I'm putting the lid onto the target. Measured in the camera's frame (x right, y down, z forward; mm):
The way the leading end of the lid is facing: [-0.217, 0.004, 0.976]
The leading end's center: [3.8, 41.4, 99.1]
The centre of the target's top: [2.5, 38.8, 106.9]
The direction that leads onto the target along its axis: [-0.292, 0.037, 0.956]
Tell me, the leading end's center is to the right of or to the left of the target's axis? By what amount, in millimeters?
left, 1.0 mm

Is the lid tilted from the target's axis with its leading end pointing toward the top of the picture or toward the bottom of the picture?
up

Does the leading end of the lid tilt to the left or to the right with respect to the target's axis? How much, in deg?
right, 4 degrees

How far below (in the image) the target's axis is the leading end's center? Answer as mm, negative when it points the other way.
2.9
